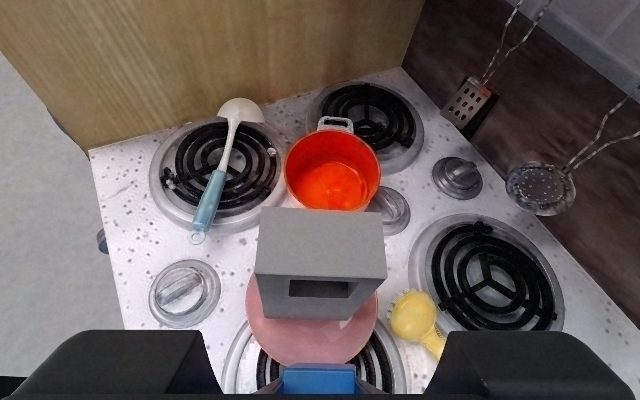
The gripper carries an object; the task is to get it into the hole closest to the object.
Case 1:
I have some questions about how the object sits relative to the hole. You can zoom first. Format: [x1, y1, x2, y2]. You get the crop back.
[240, 190, 450, 400]
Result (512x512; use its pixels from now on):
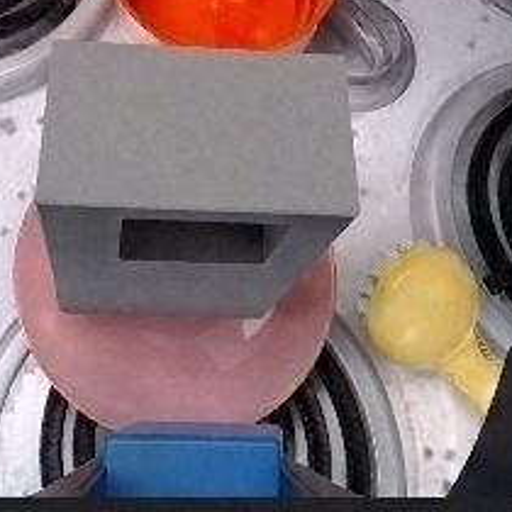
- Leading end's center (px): (199,428)
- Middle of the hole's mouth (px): (198,243)
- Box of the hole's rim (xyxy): [118, 218, 291, 264]
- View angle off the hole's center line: 75 degrees
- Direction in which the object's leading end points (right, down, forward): [0.01, -0.92, 0.38]
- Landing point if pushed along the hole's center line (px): (200,238)
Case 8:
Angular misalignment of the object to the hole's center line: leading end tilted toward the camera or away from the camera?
Toward
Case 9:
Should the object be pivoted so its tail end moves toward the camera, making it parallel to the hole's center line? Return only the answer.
Yes
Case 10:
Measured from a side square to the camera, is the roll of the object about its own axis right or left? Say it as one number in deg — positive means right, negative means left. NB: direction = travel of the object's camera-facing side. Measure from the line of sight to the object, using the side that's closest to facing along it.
-6
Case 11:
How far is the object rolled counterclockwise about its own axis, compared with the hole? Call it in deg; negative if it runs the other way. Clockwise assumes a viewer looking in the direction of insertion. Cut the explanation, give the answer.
12
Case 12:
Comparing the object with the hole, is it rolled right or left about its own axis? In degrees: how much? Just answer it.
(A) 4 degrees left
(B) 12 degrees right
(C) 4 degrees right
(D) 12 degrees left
D
